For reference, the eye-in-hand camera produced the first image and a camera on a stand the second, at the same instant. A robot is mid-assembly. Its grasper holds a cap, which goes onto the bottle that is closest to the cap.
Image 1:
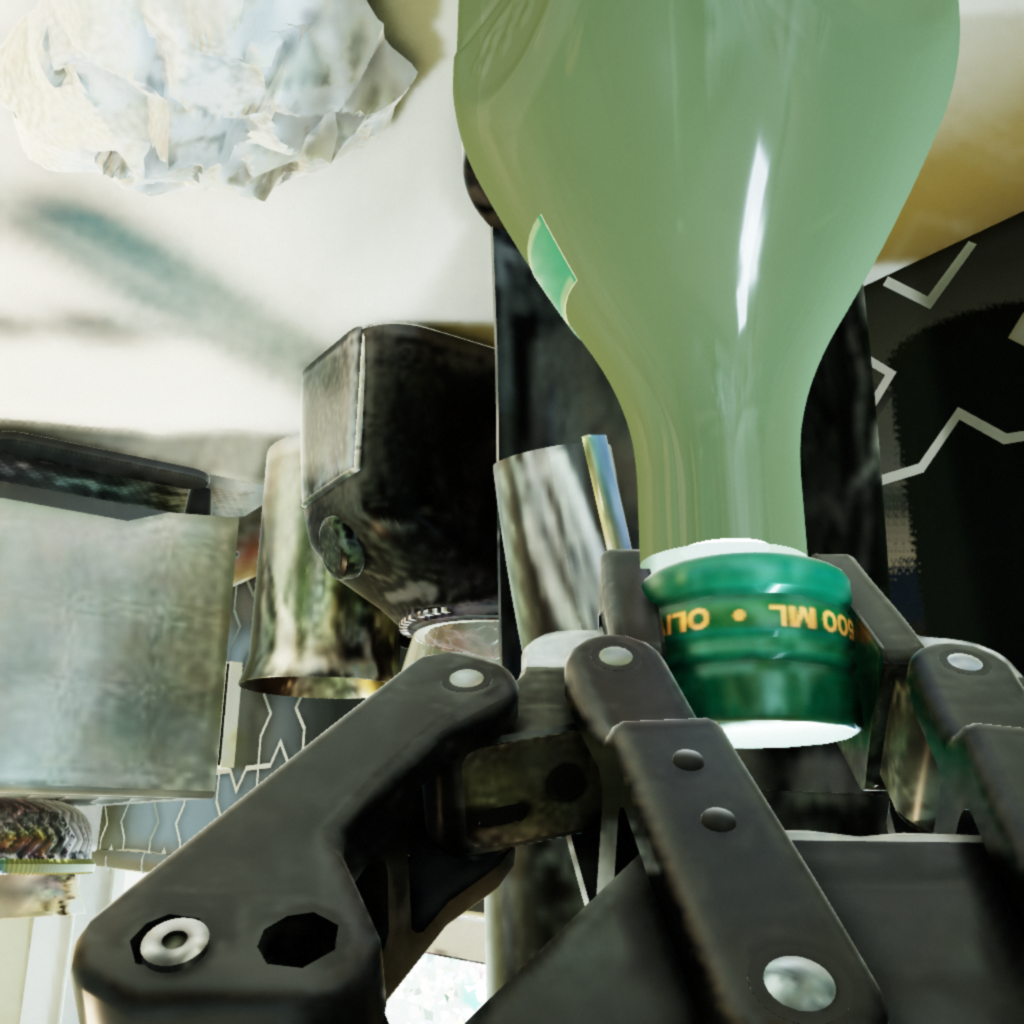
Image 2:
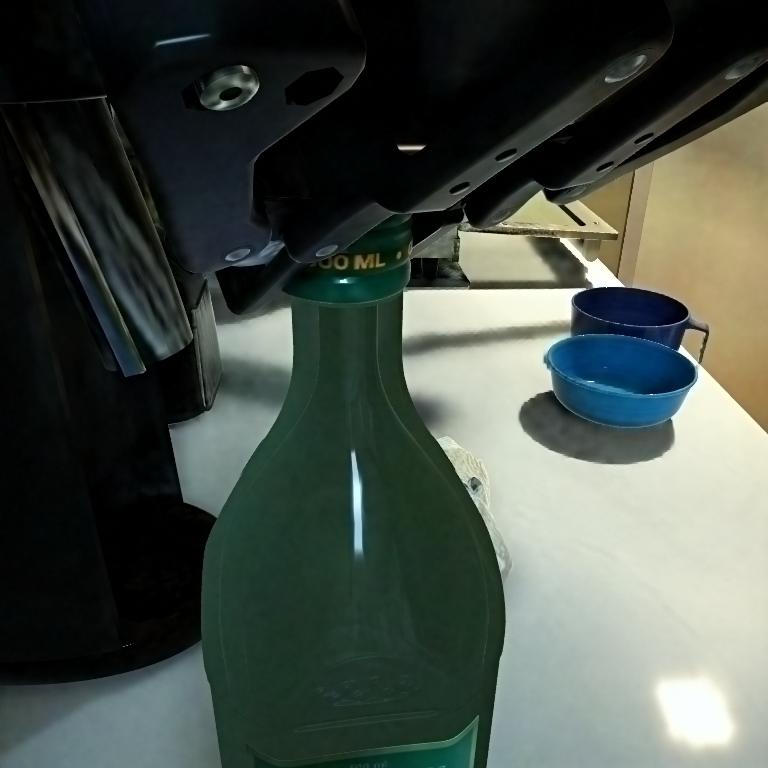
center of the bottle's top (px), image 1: (722, 564)
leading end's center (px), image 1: (742, 581)
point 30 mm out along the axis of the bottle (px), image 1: (734, 765)
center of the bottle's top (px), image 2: (347, 288)
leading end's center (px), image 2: (338, 279)
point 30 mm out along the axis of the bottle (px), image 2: (345, 149)
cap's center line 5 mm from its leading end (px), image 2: (339, 257)
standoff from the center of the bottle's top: 2.8 mm
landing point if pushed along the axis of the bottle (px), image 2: (338, 291)
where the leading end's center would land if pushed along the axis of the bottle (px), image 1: (740, 563)

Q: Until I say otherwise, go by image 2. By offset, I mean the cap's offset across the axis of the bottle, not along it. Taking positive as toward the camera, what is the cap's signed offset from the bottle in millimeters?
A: +2.0 mm

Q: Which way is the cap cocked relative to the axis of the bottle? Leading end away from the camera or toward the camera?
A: away

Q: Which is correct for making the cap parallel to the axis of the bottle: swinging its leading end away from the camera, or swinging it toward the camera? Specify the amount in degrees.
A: toward, 2°

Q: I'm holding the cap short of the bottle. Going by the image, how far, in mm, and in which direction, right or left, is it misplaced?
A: 1.9 mm, left
